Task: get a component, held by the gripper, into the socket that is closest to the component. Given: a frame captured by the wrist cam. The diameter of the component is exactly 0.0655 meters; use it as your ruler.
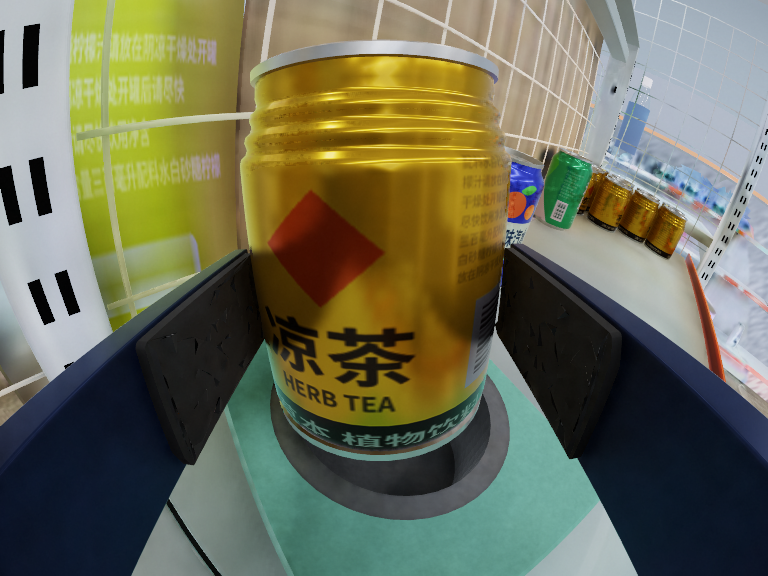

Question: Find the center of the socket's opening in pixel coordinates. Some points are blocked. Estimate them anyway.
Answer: [396, 402]
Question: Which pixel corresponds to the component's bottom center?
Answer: [380, 382]
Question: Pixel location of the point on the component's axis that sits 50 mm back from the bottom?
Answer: [376, 229]
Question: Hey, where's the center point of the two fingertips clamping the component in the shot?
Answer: [379, 294]
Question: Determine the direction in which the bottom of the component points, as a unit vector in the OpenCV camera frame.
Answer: [0.01, 0.91, 0.41]
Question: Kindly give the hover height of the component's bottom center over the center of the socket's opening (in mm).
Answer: 9.5 mm
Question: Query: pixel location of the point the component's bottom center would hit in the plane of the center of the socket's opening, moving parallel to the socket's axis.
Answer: [374, 399]
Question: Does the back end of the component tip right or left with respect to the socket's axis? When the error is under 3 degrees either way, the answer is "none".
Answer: left
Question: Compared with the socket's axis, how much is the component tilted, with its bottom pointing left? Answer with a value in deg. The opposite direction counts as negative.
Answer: -14
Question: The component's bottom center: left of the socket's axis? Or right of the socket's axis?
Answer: left
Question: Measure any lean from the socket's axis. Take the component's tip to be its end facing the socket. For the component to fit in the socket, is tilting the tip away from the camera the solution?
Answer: Yes
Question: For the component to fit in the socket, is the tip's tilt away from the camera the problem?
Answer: No
